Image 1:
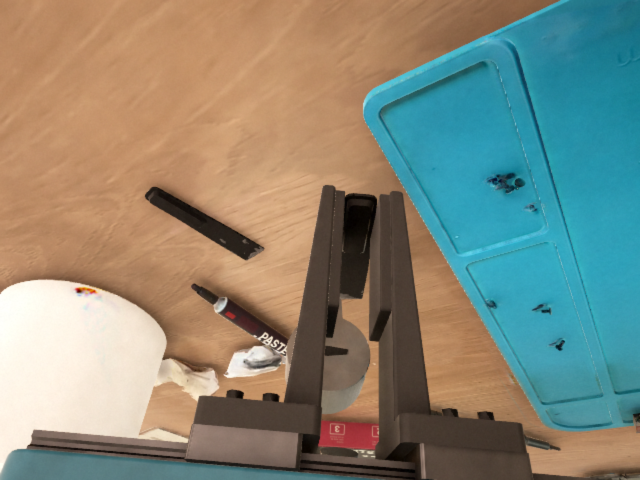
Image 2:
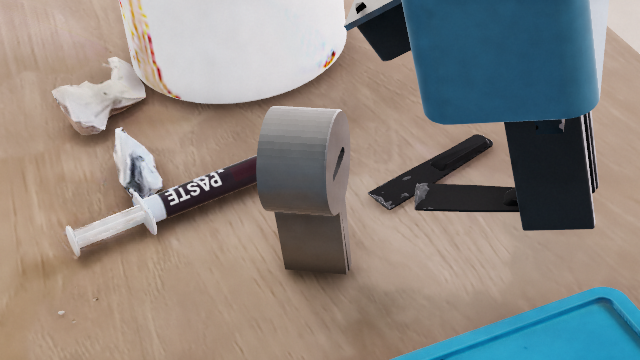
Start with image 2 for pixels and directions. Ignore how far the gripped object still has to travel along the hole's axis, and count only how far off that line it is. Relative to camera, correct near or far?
Near
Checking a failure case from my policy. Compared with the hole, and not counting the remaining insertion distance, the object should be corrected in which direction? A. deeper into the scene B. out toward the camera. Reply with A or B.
B
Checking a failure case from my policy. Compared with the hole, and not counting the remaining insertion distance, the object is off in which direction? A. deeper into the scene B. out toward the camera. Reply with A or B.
A
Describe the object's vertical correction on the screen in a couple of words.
Move it up
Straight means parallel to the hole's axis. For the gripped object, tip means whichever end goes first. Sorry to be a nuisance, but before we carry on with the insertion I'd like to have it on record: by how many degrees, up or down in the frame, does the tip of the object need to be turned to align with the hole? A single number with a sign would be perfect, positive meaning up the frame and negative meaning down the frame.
+3°
